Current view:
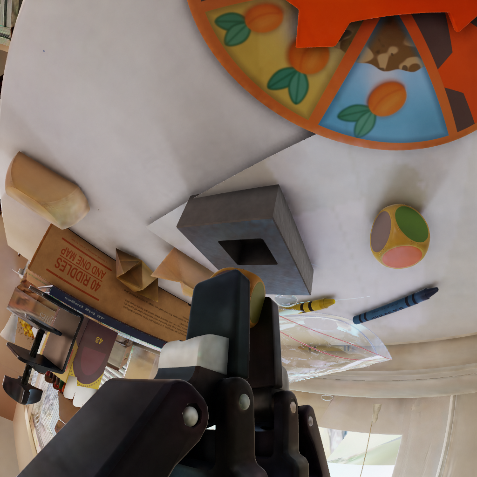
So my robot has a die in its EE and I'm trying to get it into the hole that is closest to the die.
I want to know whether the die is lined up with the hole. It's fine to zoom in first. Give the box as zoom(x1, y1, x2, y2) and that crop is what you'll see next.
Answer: zoom(190, 210, 300, 320)
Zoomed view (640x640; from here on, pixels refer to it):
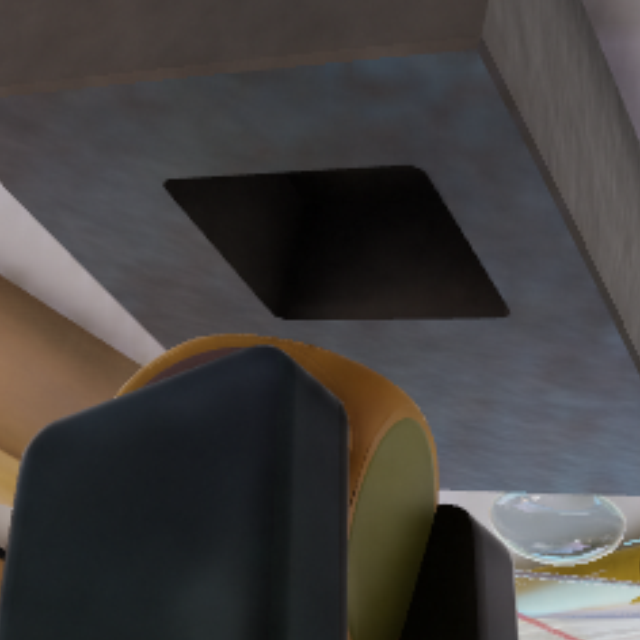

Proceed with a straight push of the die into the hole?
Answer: Not yet. Tilt the die's back end 4° to the right, pivoting on its leading end. Roll it 6° anticlockwise, as seen from its back end. Then slide it straight in.

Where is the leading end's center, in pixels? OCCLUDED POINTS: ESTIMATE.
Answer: [303, 396]

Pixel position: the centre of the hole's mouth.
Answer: [341, 251]

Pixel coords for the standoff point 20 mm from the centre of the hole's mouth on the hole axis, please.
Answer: [279, 495]

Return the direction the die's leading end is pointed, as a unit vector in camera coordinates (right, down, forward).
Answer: [0.29, -0.81, 0.52]

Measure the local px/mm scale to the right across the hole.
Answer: 13.2

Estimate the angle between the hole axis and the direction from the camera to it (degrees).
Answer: 61°

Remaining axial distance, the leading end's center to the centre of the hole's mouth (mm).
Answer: 12 mm

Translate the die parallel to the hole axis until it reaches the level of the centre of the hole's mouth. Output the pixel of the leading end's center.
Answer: [340, 251]

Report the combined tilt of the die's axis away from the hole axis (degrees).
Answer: 4°
